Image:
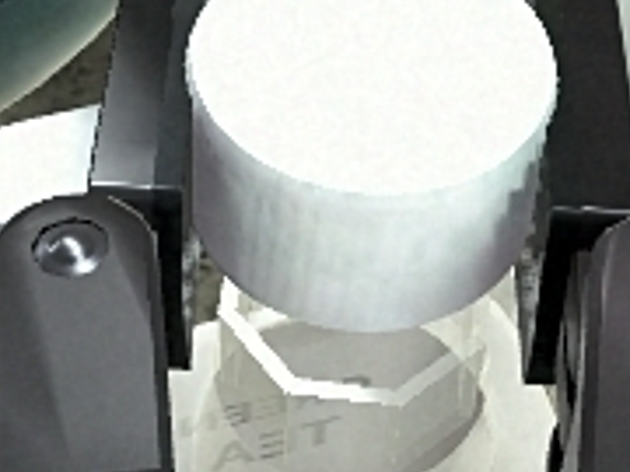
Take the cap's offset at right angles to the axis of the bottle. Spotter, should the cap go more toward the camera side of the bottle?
Yes
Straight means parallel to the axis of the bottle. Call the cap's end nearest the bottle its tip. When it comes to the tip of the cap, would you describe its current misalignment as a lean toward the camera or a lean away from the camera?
Toward
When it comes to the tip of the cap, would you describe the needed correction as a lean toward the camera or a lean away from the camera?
Away
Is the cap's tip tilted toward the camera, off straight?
Yes.
